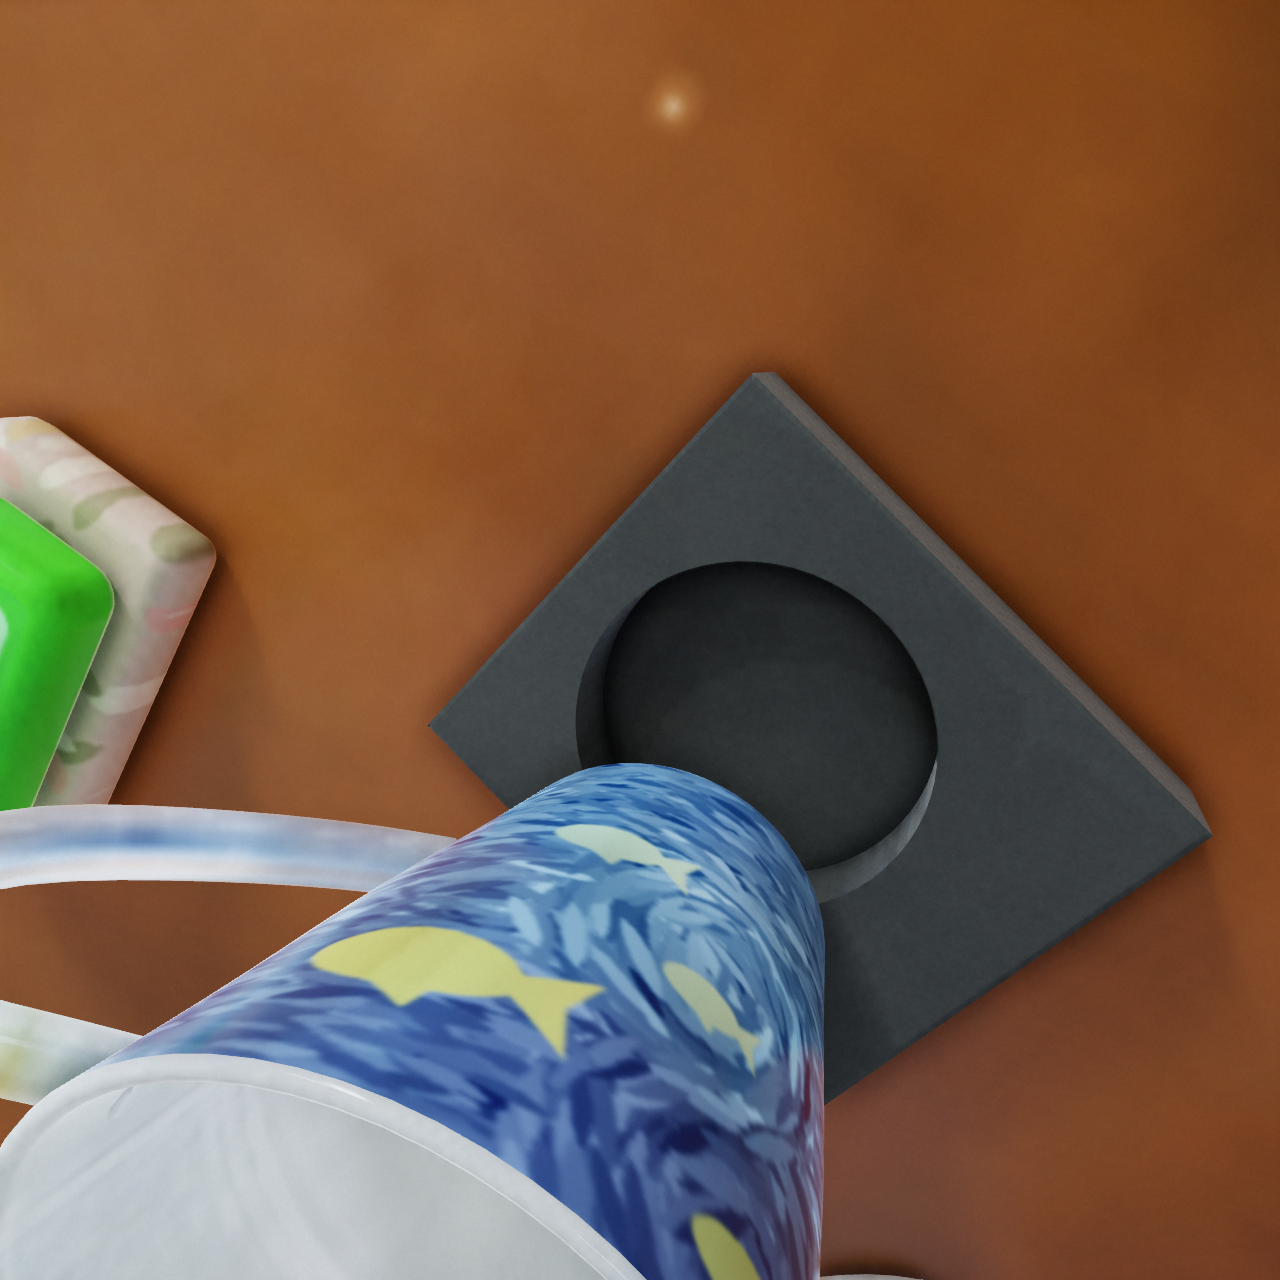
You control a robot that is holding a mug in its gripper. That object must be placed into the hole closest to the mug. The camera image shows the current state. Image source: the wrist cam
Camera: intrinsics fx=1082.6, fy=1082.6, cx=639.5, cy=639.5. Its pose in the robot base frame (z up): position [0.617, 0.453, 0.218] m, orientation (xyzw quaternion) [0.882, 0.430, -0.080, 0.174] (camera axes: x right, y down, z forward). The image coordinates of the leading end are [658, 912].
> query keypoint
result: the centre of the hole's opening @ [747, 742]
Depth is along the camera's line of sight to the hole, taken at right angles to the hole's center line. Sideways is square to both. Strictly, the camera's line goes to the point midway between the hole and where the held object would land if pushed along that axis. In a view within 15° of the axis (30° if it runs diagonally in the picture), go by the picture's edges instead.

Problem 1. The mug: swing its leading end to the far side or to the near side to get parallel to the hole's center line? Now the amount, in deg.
far side, 4°
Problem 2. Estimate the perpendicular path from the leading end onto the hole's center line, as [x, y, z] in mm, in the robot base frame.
[-15.3, 31.5, 0.0]
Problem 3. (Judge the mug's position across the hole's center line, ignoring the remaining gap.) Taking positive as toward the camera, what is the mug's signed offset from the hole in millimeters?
-35.0 mm
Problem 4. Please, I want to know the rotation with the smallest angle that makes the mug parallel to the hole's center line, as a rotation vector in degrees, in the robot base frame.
[-4, -2, 0]
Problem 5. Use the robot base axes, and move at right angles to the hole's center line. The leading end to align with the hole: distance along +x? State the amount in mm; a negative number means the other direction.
-15.3
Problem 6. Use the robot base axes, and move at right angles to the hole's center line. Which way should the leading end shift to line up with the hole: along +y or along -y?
+y
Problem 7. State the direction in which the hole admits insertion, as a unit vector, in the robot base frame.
[0.00, 0.00, -1.00]
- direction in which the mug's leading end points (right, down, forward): [0.32, -0.30, 0.90]
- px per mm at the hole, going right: 5.2
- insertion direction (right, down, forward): [0.29, -0.24, 0.93]
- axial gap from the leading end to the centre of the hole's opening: 12.5 mm
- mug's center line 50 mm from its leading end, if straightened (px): [566, 1070]
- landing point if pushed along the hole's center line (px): [675, 883]
